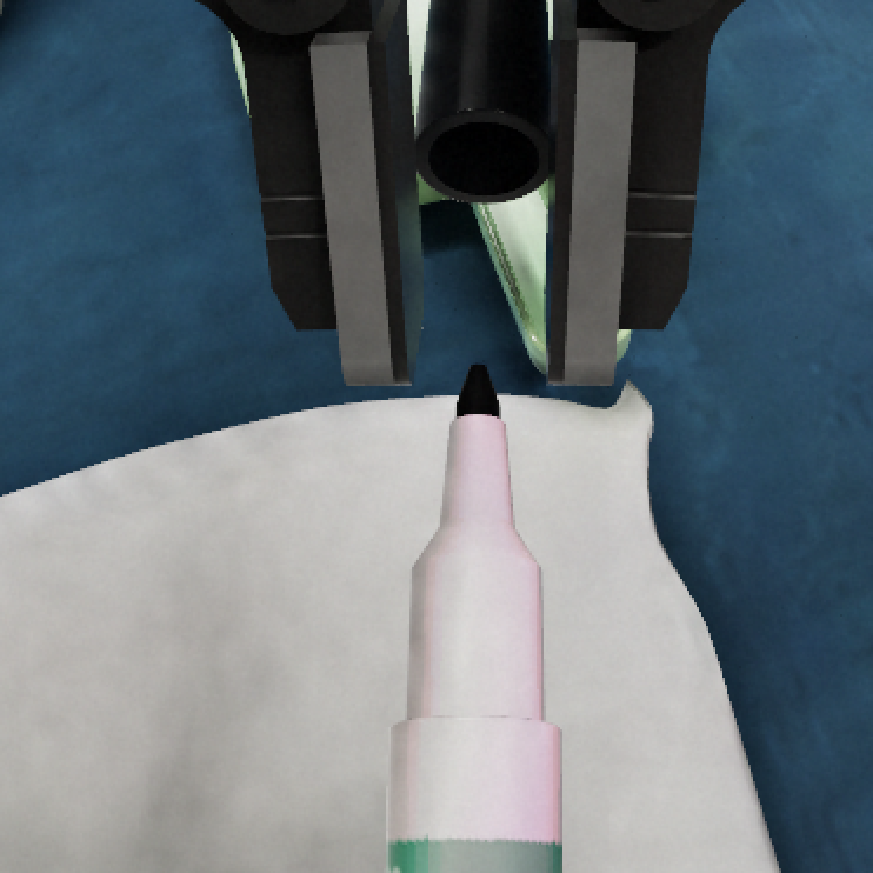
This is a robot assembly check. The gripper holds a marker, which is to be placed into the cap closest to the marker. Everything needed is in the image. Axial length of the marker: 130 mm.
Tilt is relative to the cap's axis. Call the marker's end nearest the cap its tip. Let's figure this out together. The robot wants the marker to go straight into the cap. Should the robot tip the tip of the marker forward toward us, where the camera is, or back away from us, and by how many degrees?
Back away from us, 7 degrees.
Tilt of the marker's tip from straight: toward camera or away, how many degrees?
Toward, 7°
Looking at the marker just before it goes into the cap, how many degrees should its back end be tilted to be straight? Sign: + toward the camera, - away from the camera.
+7°
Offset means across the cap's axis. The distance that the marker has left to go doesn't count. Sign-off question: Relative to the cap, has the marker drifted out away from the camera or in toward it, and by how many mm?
In toward the camera, 5.2 mm
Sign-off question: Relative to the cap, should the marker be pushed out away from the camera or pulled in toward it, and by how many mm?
Out away from the camera, 5.2 mm
